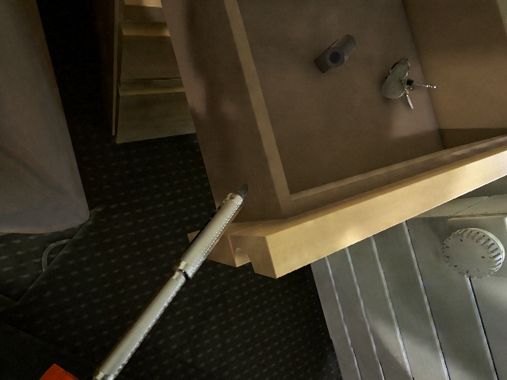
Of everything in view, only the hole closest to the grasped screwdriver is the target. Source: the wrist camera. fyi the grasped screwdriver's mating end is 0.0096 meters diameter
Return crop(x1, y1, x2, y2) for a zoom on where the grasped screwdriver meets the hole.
crop(130, 0, 380, 250)
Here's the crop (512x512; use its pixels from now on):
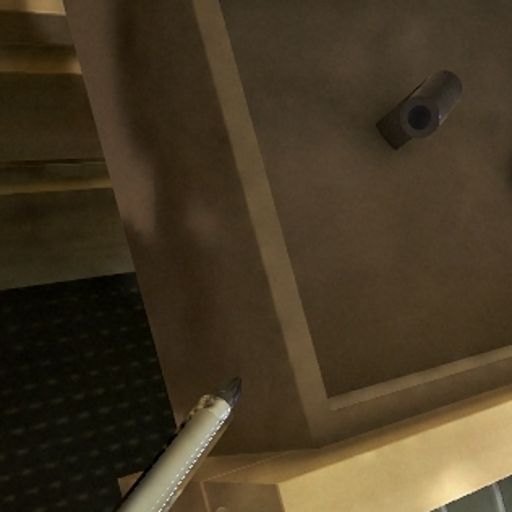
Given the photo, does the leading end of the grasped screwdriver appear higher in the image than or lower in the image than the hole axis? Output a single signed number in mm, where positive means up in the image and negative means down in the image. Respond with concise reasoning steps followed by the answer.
Leading end at (239, 378), hole at (419, 117)
Gap along the axis ≈ 160.5 mm
Pushed straight in, it lands at (426, 142)
Its miss has a component of 22.2 px down in the image
Scale that way ≈ 2.41 px/mm
Offset = 22.2 / 2.41 = 9.2 mm
Final answer: -9.2
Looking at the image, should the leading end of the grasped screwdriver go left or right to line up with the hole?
Left
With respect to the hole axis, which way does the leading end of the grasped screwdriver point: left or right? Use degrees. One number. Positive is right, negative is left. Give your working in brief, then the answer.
Leading end at (239, 378)
30 mm back along its center line: (181, 456)
If it were straight, that would be at (176, 458)
The difference has a component of 6.1 px right
At about 3.93 px/mm, that's 6.1 / 3.93 = 1.6 mm
Its back end leans asin(1.6 / 30) = 3° that way, so its leading end points left
Final answer: -3
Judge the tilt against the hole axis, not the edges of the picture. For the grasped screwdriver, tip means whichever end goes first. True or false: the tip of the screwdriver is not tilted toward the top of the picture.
True
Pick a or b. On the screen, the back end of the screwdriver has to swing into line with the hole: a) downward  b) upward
a
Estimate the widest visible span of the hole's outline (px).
25 px
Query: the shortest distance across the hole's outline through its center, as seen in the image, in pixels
24 px
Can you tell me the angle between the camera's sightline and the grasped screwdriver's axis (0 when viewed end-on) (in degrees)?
49°
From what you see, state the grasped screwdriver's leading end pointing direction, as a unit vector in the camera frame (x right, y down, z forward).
[0.44, -0.62, 0.65]
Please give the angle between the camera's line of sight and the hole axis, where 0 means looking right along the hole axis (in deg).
25°
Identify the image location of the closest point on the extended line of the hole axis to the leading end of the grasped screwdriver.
(222, 346)
